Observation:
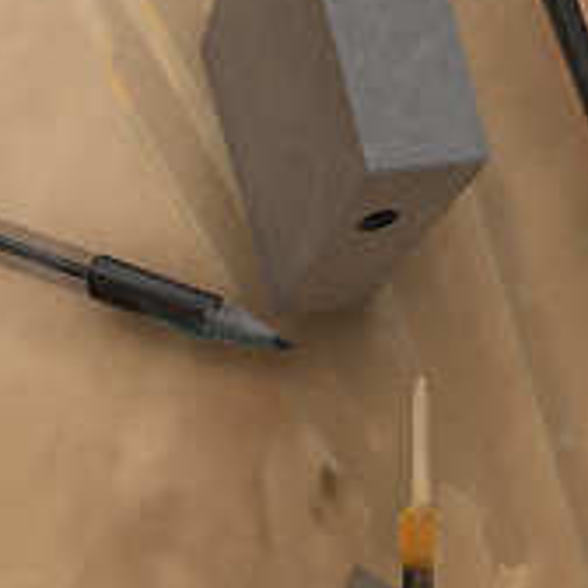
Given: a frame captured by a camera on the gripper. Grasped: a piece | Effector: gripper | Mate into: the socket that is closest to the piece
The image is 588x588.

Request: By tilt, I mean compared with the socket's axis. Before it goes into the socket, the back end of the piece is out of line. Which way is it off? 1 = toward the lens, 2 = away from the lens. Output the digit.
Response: 1
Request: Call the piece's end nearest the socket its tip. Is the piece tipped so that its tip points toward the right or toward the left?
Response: Its tip points toward the right.
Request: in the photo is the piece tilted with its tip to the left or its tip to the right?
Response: right
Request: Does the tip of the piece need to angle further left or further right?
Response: Further left
